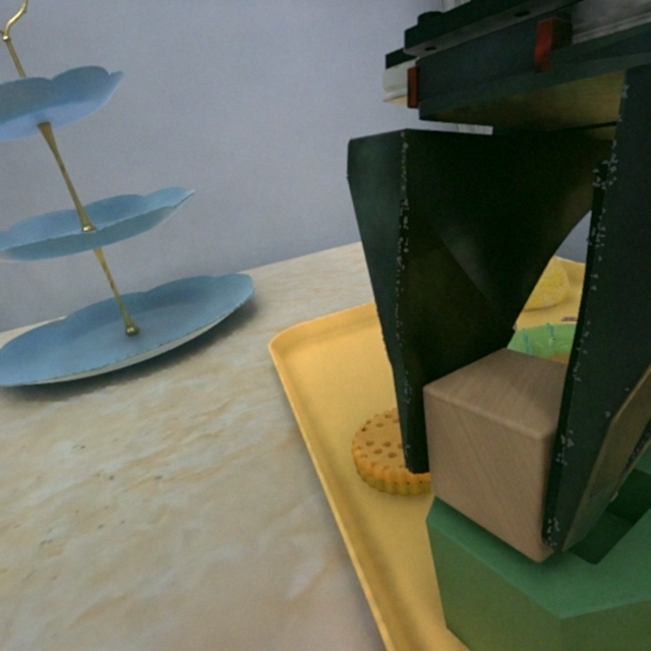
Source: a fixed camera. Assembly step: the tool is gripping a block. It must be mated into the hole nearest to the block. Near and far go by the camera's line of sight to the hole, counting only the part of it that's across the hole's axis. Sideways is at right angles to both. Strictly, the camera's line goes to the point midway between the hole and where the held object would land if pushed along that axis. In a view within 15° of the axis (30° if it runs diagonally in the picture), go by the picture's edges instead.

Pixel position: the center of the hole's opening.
[565, 487]

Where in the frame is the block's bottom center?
[520, 495]

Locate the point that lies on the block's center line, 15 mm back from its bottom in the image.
[519, 440]

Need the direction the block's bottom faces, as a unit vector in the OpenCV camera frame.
[0.14, 0.94, 0.32]

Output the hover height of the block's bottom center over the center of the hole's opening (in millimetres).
2.7

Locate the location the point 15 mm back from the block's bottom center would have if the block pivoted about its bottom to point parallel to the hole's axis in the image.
[514, 442]

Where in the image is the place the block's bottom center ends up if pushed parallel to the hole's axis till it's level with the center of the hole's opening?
[521, 504]

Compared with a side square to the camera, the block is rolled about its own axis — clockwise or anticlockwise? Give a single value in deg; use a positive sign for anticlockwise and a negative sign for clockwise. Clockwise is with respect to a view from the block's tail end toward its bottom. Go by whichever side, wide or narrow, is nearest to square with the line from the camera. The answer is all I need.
-36

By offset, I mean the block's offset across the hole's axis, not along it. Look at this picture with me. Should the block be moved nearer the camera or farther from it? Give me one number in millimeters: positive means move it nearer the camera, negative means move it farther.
-6.6 mm

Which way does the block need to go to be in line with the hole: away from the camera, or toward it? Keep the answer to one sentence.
It needs to go away from the camera.

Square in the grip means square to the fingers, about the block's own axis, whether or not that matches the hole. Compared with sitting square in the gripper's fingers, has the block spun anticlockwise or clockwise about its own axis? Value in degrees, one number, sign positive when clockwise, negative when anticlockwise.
1

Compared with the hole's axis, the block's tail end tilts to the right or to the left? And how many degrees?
4° right

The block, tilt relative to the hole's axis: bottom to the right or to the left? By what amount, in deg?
4° left

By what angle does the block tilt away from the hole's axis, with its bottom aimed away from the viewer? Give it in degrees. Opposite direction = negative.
-3

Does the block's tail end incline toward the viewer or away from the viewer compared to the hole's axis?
Away
